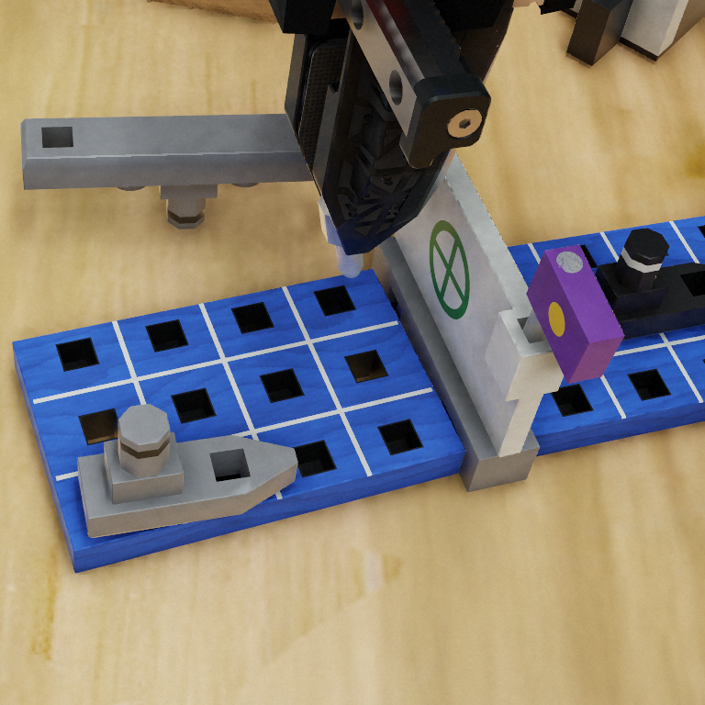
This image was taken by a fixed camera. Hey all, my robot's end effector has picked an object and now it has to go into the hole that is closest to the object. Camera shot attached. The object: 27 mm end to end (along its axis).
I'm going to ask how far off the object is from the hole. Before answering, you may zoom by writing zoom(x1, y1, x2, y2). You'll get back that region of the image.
zoom(290, 240, 410, 360)
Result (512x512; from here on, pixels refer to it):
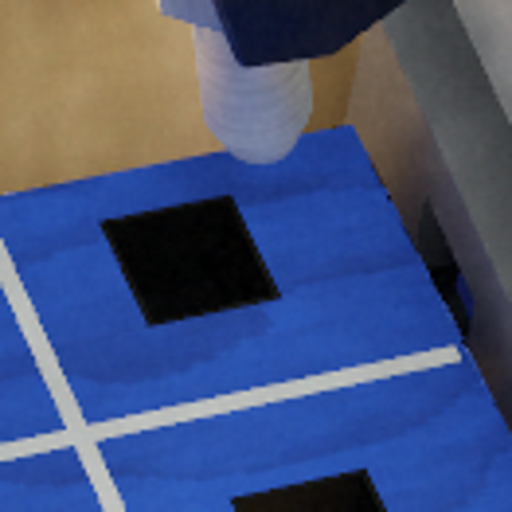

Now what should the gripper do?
Swing the object's top 11° to the right and 4° away from the viewer, pivoting on its leading end. Shift the object 2.8 mm to the left and 0.6 mm toward the viewer. Then push it straight in.
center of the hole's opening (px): (190, 260)
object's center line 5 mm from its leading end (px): (254, 83)
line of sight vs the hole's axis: 42°
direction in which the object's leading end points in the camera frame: [0.07, 0.59, 0.80]
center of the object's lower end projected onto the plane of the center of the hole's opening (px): (237, 261)
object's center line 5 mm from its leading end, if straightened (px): (272, 81)
